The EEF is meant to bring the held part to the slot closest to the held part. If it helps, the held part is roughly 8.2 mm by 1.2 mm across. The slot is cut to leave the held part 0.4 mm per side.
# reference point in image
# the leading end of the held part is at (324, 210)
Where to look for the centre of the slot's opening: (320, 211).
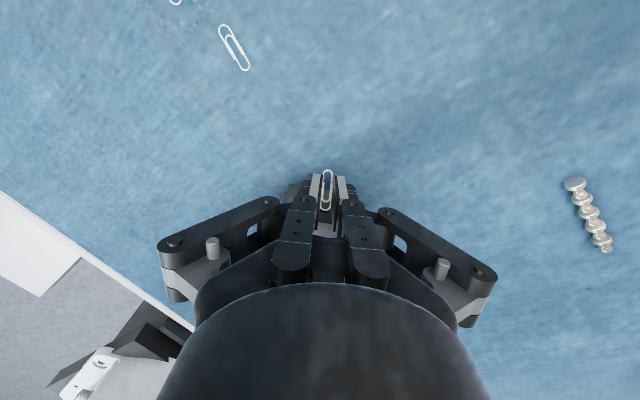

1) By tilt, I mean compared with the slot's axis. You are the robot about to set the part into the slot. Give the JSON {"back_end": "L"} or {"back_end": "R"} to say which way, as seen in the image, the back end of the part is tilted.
{"back_end": "L"}
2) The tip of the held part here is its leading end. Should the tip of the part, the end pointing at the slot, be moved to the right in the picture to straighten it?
No
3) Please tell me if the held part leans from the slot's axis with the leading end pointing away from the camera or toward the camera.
Toward
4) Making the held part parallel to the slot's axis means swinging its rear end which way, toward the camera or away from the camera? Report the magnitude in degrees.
18.5° toward
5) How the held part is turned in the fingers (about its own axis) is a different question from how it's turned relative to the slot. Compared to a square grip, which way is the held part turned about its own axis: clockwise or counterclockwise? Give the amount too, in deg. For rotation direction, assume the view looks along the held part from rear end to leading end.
Can't tell exactly from this view: probably between 14.0° clockwise and 23.0° counterclockwise. I'd look again from closer, or from another side.
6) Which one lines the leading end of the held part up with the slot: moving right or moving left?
Left
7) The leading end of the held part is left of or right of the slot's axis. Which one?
Right
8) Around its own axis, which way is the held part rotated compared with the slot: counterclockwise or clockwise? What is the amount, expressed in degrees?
Hard to tell from this view: probably between 25.0° clockwise and 12.0° counterclockwise. A closer look or another angle would help.
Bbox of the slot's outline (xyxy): [314, 209, 327, 212]
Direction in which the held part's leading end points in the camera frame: [-0.09, 0.98, 0.19]
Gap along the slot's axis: 0.9 mm
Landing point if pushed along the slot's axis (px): (324, 211)
